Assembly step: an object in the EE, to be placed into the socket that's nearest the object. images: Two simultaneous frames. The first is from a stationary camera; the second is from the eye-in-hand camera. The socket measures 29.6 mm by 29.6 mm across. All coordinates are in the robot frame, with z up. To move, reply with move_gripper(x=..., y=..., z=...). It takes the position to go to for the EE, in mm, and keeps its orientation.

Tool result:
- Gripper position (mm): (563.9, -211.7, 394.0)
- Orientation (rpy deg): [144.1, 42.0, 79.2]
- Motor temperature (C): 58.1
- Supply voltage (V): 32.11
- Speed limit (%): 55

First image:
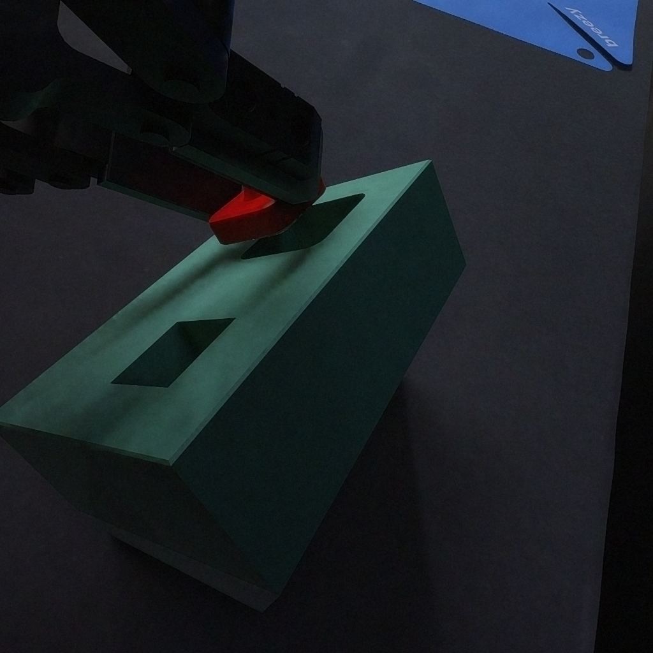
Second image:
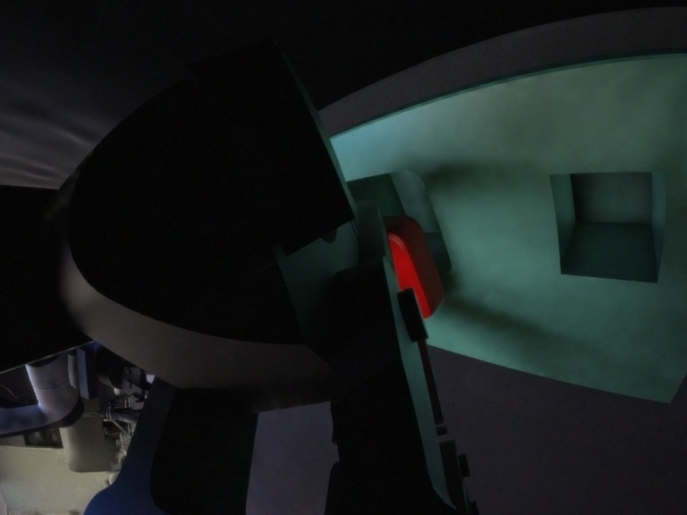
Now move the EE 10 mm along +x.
move_gripper(x=573.9, y=-211.7, z=394.0)
